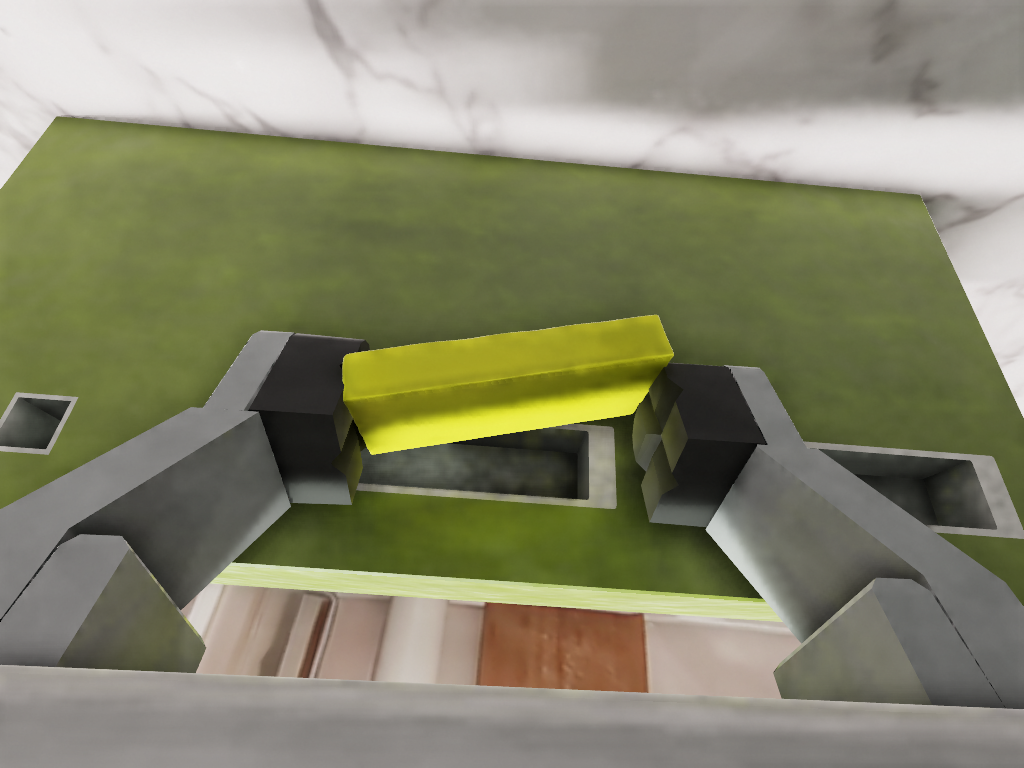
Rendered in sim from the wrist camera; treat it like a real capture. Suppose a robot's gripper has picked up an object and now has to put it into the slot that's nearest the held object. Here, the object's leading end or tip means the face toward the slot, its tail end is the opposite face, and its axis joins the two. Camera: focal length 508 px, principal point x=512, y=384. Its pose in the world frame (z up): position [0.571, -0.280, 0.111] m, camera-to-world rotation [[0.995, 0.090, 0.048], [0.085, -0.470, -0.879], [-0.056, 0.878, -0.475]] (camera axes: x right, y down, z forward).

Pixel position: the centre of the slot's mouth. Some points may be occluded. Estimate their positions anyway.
x=451, y=454
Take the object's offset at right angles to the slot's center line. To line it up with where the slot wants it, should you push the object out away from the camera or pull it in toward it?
Pull in
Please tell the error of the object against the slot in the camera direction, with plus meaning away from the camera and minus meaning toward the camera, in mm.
+2.9 mm
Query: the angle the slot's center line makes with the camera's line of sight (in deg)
21
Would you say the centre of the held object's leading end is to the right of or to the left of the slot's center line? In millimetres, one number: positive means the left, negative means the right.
-8.9
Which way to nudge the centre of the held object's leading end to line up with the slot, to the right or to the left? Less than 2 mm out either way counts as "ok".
left
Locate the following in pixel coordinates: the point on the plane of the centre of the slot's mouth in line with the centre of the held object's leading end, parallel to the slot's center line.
x=501, y=438
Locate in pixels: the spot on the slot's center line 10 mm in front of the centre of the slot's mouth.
x=448, y=432
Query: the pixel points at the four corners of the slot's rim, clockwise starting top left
x=319, y=410, x=588, y=431, x=589, y=500, x=301, y=479
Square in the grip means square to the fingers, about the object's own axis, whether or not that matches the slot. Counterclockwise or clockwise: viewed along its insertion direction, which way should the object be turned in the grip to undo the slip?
It should be turned clockwise in the grip.
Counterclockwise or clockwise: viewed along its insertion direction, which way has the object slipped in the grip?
It has slipped counterclockwise in the grip.
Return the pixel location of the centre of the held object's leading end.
x=503, y=414
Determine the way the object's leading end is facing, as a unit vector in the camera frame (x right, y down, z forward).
[-0.07, 0.46, 0.88]
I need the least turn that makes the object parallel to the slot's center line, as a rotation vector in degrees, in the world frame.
[0, 0, 1]
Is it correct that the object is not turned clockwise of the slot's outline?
Yes
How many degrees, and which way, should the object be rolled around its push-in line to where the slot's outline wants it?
14° clockwise.
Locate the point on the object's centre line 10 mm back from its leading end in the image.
x=507, y=386
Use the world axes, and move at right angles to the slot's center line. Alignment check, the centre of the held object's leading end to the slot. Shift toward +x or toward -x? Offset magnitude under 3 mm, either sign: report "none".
-x
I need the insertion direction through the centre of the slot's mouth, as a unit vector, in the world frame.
[0.02, -1.00, 0.00]
